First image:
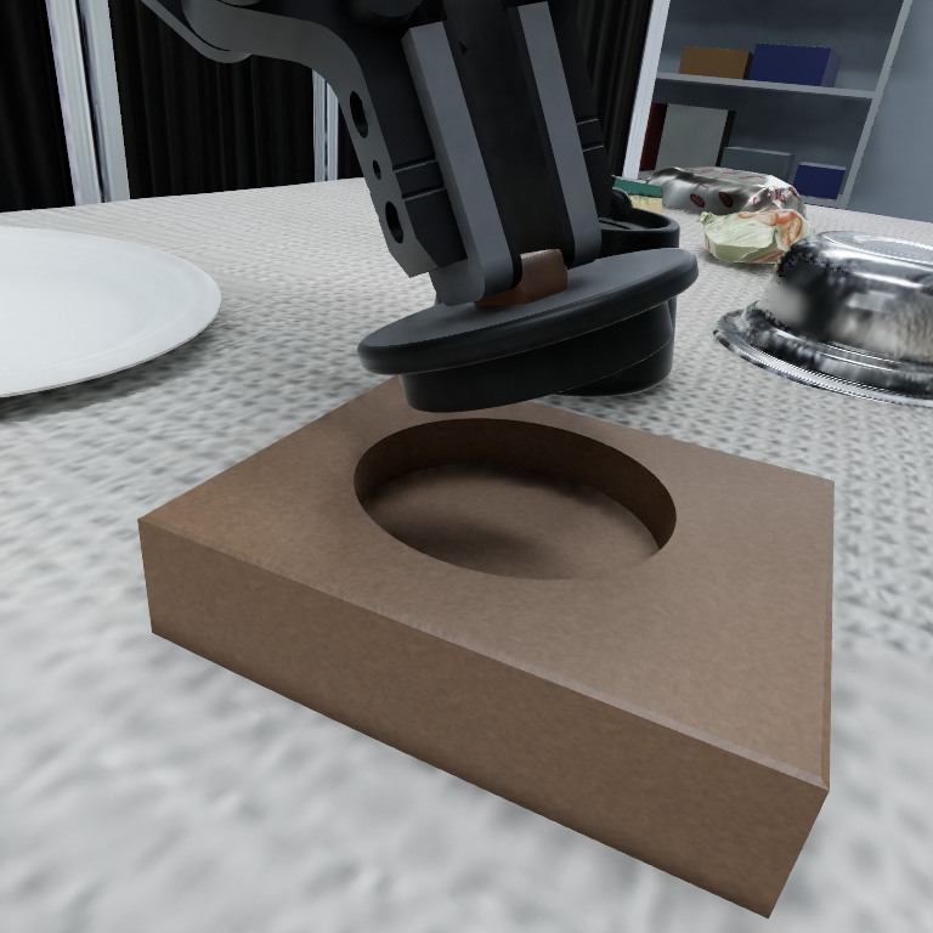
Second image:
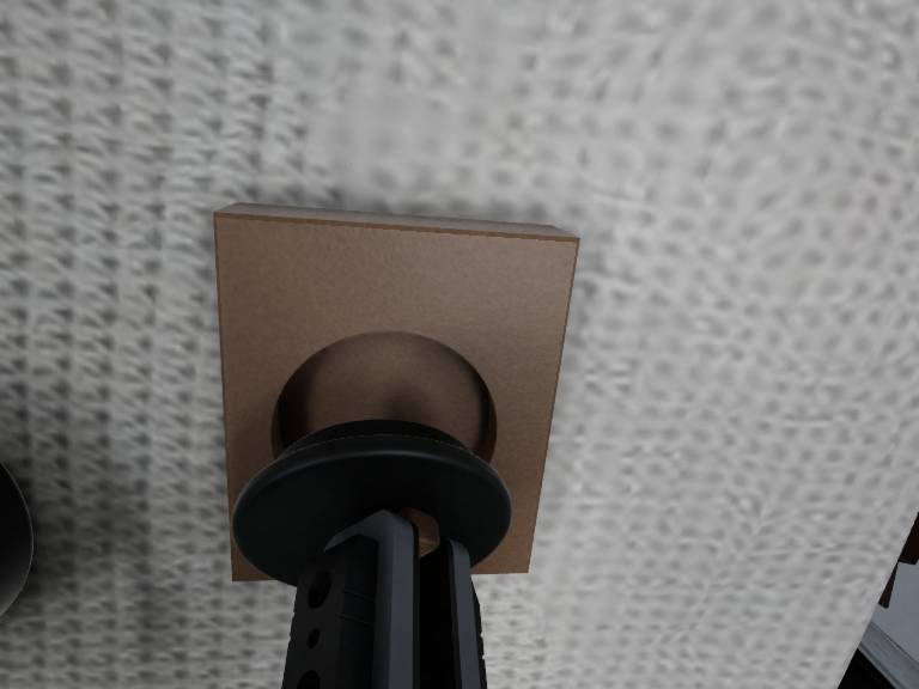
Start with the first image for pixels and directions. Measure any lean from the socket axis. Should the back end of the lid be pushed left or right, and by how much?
Right, 22°
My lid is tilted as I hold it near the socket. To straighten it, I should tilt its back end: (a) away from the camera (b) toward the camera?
b
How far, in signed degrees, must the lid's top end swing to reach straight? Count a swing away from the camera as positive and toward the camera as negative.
-6°
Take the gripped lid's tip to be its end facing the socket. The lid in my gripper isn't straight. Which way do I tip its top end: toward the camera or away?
Toward the camera.
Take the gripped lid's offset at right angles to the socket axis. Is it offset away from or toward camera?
Away
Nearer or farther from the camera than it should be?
farther
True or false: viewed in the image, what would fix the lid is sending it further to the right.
False
